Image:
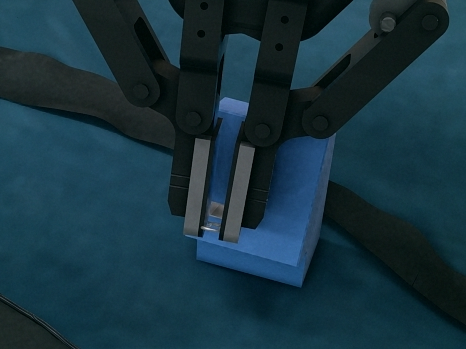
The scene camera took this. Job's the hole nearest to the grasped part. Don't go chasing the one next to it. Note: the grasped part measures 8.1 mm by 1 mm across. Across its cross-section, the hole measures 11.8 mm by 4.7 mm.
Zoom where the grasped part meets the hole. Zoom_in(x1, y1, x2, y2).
zoom_in(160, 170, 260, 270)
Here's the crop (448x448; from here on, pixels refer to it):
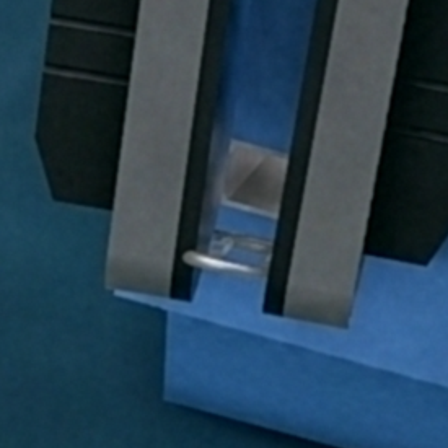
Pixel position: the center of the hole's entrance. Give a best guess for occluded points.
(292, 189)
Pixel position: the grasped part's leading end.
(253, 241)
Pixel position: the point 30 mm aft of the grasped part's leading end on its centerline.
(228, 267)
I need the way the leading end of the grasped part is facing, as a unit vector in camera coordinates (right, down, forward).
[0.05, -0.02, 1.00]
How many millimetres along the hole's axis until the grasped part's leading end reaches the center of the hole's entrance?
10.8 mm
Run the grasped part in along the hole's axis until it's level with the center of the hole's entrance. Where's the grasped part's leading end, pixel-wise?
(283, 206)
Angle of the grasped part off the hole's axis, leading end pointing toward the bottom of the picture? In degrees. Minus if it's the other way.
12
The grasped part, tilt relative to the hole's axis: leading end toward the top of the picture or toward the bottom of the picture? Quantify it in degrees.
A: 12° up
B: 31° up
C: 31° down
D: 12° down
D
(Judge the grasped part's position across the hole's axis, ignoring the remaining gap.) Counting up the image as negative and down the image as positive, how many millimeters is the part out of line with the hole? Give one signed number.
+1.5 mm
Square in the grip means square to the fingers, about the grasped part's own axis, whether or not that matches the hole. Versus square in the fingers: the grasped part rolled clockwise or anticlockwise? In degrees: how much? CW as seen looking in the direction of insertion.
Clockwise, 1°
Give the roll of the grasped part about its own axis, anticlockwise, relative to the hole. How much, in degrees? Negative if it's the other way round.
3
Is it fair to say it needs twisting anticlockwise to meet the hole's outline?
No
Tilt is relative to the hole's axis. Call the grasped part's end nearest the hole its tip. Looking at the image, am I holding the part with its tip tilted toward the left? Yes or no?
Yes
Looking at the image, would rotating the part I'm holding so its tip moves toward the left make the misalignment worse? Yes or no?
Yes
